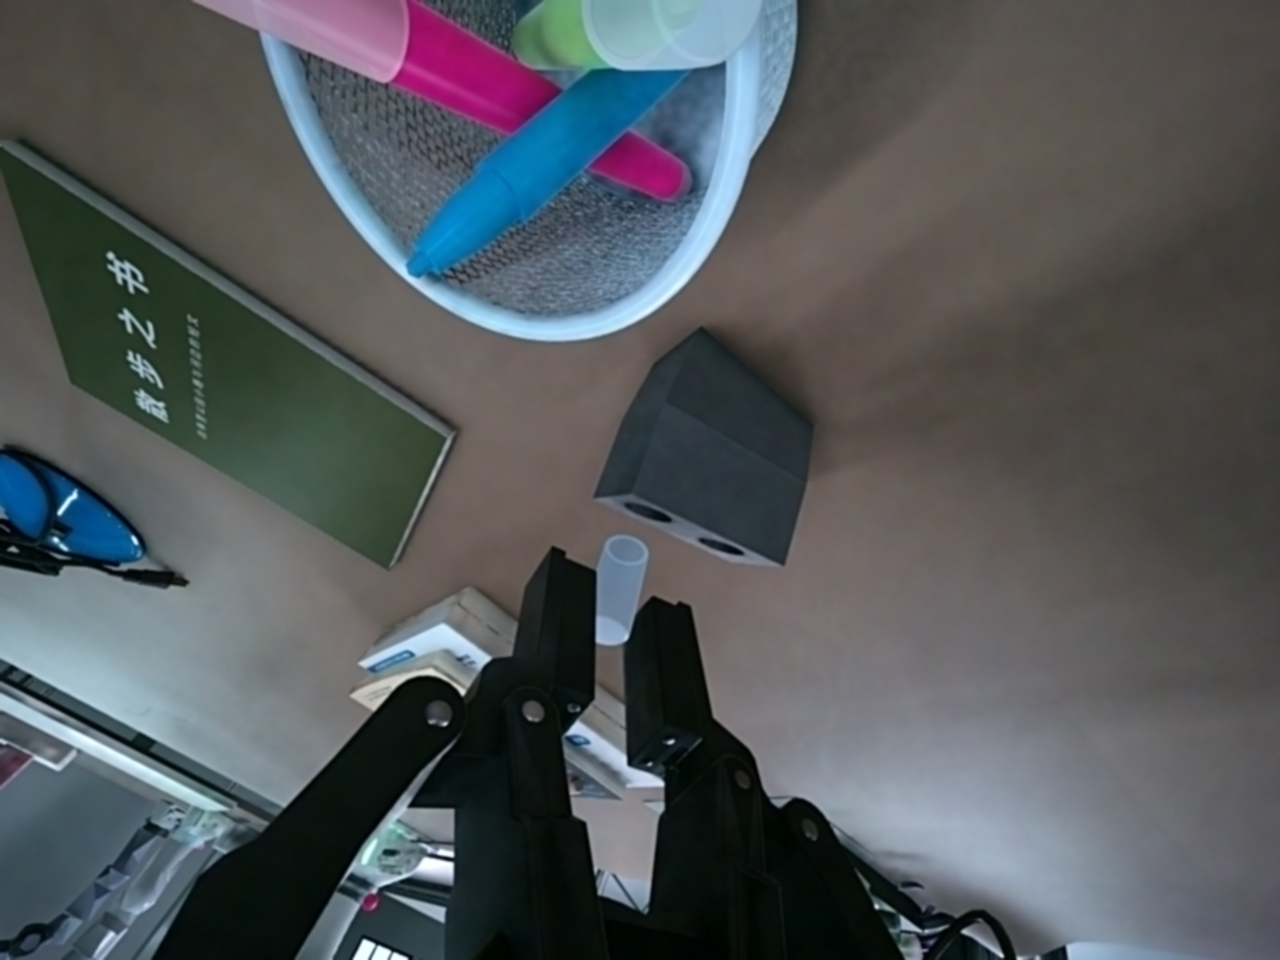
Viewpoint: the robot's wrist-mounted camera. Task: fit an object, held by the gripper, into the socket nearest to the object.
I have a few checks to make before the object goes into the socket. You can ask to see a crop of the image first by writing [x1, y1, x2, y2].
[560, 480, 770, 690]
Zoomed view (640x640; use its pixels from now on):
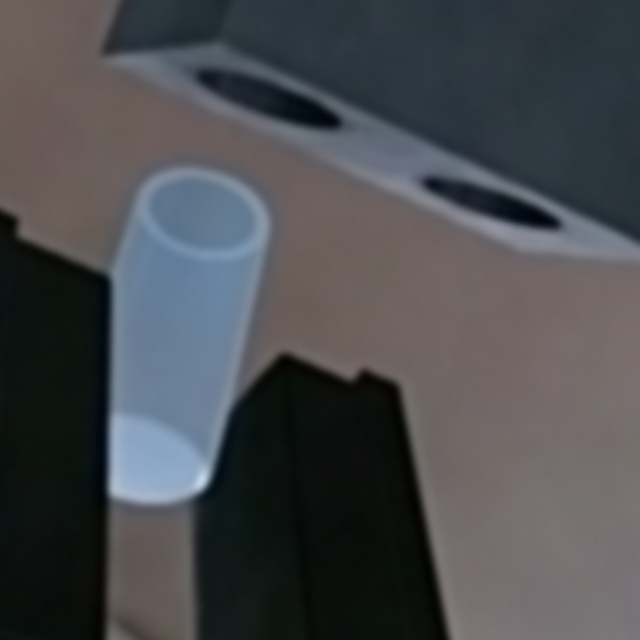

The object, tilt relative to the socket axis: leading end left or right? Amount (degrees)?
3 degrees left

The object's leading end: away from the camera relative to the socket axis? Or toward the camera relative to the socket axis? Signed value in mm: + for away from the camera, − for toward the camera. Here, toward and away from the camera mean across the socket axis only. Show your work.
Leading end at [202, 215], socket at [268, 100]
Gap along the axis ≈ 13.7 mm
Pushed straight in, it lands at [241, 103]
Its miss has a component of 11.8 px away from the camera
Scale that way ≈ 1.78 px/mm
Offset = 11.8 / 1.78 = 6.6 mm
Final answer: 6.6

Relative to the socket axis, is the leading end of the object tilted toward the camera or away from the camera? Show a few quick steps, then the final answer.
If it were straight, the object would be seen about 83° from end-on
It's seen about 51° from end-on
Its rear end leans 83 - 51 = 32° toward the camera, so its leading end points away from the camera
Final answer: Away
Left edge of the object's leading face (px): [137, 195]
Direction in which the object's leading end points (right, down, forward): [0.19, -0.66, 0.73]
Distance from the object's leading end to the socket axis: 7.2 mm
